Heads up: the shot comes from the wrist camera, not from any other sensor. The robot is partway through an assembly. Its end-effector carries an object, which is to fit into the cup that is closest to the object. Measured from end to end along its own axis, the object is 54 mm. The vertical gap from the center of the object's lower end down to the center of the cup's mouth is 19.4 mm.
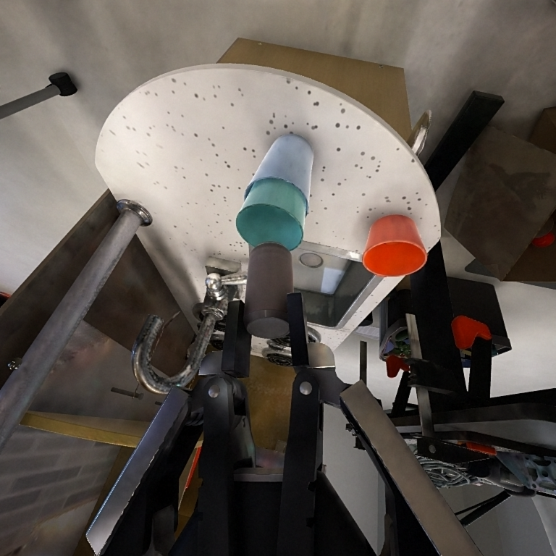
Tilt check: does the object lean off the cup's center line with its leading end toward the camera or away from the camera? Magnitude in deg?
away, 9.5°

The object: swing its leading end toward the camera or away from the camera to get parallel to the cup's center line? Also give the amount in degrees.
toward, 9.5°

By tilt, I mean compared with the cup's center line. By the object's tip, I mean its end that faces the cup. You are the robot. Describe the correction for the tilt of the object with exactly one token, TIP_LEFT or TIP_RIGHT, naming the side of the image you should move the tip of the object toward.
TIP_RIGHT

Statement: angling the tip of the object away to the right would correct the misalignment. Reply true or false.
true

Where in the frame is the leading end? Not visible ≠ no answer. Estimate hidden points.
(270, 254)

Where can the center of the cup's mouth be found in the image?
(269, 231)

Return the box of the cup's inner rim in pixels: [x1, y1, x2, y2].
[237, 205, 301, 251]

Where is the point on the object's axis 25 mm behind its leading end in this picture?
(270, 285)

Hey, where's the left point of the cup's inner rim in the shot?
(237, 221)

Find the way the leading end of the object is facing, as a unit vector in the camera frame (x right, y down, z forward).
[0.00, -0.78, 0.63]

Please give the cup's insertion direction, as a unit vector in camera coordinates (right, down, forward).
[0.21, -0.83, 0.52]

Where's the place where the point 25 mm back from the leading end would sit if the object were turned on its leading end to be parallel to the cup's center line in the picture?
(261, 287)

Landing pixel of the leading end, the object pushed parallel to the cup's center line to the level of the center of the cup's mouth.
(277, 232)
